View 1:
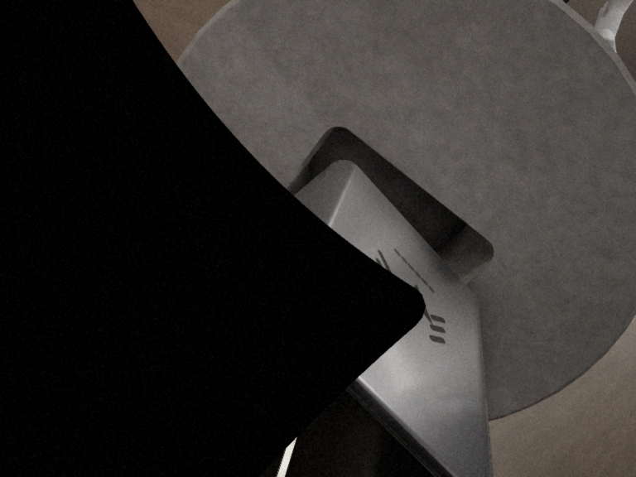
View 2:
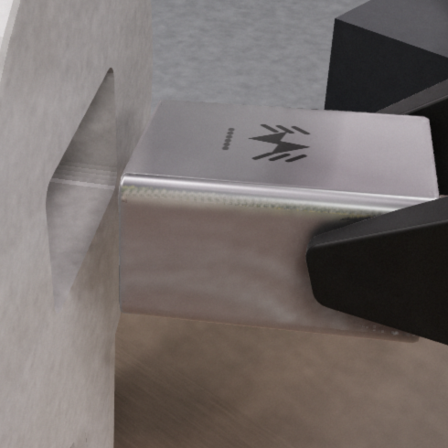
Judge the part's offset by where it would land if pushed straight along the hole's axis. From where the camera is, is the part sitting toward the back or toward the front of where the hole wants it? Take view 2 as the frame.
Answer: back
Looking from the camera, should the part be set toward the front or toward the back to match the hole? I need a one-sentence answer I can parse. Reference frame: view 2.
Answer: It should be set toward the front.
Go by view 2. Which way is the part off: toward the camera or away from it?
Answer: Away from the camera, 3 mm.
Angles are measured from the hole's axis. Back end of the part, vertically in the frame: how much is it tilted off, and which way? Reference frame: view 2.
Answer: 2.7°, up
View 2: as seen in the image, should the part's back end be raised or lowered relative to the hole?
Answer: it should be lowered.
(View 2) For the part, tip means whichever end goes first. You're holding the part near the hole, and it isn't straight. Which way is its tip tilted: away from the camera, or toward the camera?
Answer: toward
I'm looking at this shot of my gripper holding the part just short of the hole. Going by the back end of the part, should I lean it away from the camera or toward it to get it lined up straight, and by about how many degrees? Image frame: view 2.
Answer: Toward the camera, 1.8°
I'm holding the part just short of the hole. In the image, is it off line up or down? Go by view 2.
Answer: down
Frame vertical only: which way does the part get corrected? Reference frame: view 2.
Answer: Toward the top
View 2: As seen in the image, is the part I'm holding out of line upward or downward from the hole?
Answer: downward
